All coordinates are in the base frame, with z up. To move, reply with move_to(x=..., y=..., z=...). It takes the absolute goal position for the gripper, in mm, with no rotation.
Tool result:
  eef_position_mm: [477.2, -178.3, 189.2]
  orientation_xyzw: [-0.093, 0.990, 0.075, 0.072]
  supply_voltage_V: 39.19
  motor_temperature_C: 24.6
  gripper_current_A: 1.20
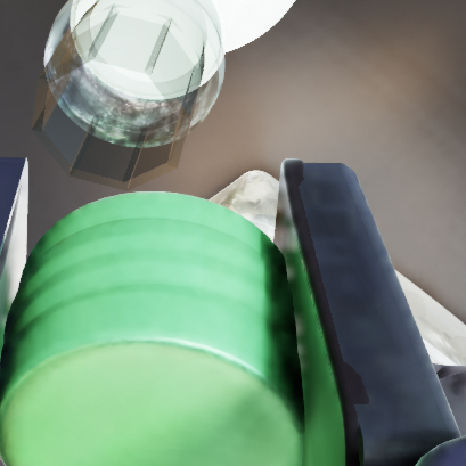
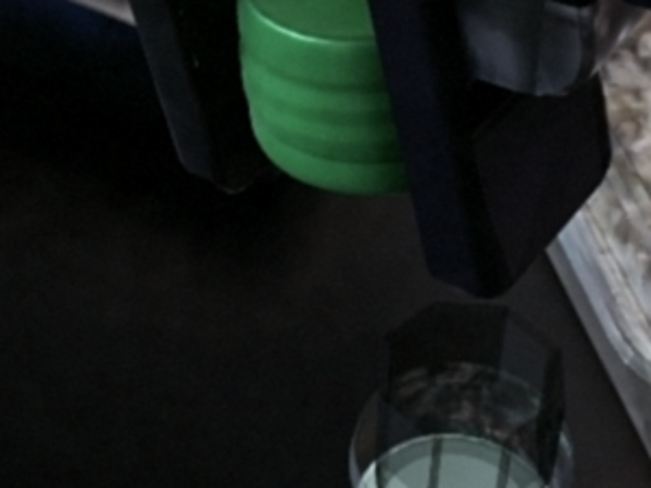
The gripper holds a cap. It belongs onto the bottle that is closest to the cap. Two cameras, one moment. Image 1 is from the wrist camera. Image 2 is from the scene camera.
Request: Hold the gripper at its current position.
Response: move_to(x=477.2, y=-178.3, z=189.2)
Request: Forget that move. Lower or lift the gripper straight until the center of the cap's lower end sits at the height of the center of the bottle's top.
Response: move_to(x=477.2, y=-178.3, z=157.5)
